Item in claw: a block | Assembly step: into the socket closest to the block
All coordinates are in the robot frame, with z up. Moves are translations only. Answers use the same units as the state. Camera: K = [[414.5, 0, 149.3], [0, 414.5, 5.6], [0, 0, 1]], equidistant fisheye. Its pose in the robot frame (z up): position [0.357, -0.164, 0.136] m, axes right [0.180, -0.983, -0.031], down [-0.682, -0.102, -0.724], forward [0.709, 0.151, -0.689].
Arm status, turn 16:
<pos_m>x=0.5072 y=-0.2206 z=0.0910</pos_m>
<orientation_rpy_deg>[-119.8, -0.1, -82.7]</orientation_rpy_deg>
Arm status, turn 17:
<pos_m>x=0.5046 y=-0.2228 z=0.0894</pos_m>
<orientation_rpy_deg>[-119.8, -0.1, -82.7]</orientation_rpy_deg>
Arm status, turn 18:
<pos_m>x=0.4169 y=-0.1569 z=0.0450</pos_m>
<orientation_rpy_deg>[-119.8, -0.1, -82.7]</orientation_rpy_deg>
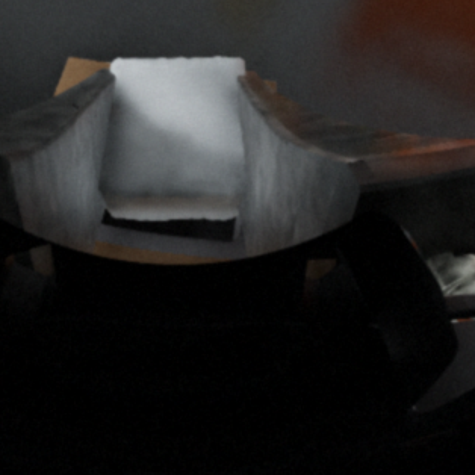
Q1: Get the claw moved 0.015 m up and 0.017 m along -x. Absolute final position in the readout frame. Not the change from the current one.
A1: x=0.3999 y=-0.1569 z=0.0600
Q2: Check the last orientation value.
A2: [-119.8, -0.1, -82.7]
